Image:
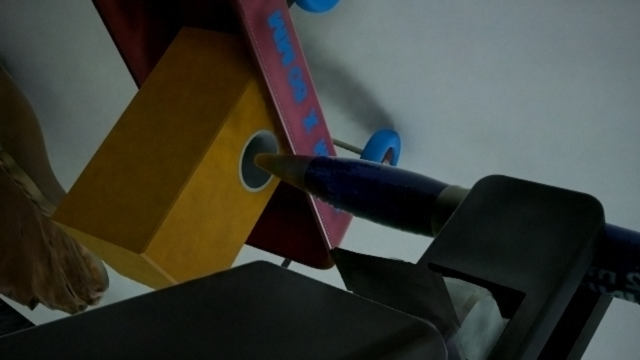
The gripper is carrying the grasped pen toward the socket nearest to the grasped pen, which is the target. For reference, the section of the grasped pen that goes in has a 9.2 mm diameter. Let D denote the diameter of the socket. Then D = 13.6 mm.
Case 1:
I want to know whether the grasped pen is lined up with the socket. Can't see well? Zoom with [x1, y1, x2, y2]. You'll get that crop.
[160, 0, 430, 270]
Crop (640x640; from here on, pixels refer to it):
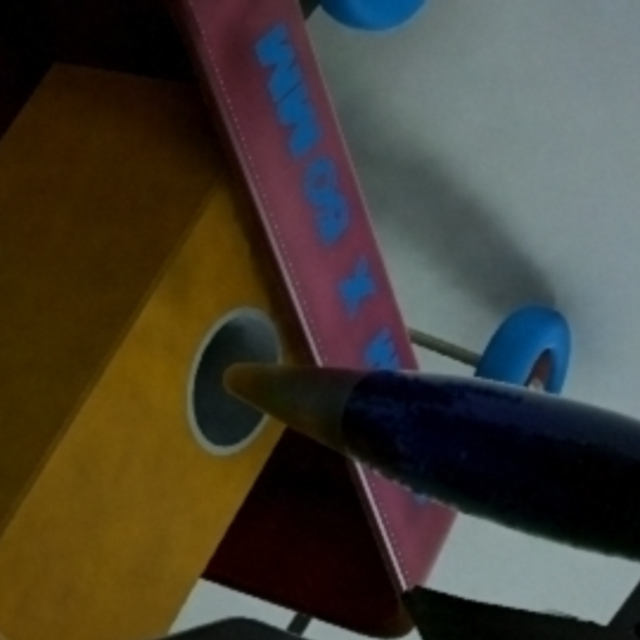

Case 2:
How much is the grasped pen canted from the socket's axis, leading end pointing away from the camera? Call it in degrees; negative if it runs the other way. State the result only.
9

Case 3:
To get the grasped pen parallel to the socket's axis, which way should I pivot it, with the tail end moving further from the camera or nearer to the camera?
further

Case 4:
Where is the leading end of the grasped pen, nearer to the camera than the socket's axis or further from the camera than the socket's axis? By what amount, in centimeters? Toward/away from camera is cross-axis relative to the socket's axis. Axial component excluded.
nearer, 0.90 cm

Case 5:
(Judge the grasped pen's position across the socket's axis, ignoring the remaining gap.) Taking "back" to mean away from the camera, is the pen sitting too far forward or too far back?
too far forward
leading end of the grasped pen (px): x=231, y=377
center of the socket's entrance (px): x=236, y=381
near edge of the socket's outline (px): x=196, y=370
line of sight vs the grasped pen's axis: 45°
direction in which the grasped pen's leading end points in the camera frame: [-0.73, -0.21, 0.65]
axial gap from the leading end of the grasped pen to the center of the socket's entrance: 0.59 cm
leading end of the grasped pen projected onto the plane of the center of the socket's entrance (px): x=183, y=364
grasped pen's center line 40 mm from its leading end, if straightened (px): x=604, y=477
